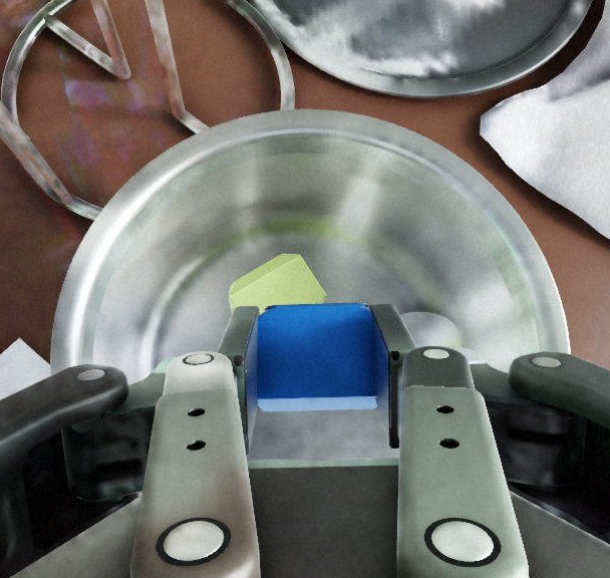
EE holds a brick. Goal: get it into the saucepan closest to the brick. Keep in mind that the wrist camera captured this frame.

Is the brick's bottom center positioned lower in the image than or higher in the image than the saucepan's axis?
Lower
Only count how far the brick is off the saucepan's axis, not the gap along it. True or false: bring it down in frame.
False
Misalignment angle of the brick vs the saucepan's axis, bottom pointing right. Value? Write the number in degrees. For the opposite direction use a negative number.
5.7
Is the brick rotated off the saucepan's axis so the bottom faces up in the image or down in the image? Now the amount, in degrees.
Down, 2.5°
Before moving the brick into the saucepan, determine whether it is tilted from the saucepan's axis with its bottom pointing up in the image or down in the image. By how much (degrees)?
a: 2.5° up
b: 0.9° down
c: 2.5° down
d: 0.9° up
c
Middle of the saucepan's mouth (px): (317, 345)
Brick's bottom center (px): (317, 373)
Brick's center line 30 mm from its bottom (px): (318, 354)
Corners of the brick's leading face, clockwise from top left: (262, 339), (370, 336), (374, 408), (262, 411)
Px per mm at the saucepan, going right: 3.3
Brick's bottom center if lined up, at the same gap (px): (318, 344)
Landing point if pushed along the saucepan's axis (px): (316, 374)
